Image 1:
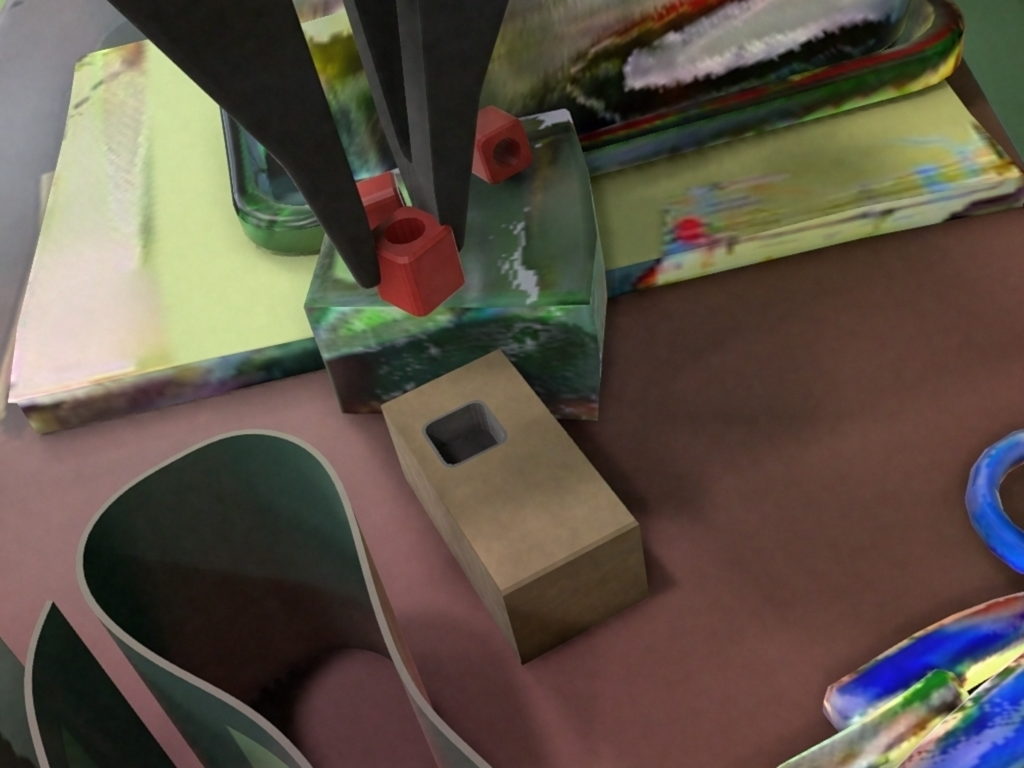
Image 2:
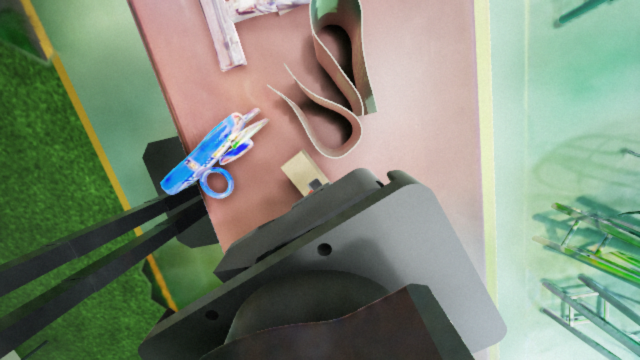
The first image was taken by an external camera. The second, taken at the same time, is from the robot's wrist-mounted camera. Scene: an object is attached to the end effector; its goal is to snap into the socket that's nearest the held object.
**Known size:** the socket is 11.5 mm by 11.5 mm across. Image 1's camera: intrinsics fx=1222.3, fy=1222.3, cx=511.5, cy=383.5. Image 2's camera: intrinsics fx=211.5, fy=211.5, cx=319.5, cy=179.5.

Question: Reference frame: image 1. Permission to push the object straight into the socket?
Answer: Not yet. Turn the object 20.6 degrees clockwise, as seen from its back end. Then guide it straight in.
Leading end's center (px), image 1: [423, 290]
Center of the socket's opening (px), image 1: [464, 432]
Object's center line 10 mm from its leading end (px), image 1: [408, 241]
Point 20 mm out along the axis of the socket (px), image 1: [441, 352]
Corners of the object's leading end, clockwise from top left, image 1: [375, 298], [423, 260], [471, 282], [422, 323]
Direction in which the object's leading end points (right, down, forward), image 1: [0.17, 0.69, 0.70]
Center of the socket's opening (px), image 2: [315, 186]
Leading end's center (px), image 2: [313, 198]
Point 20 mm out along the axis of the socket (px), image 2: [314, 192]
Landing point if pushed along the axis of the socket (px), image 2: [315, 186]
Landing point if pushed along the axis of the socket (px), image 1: [463, 433]
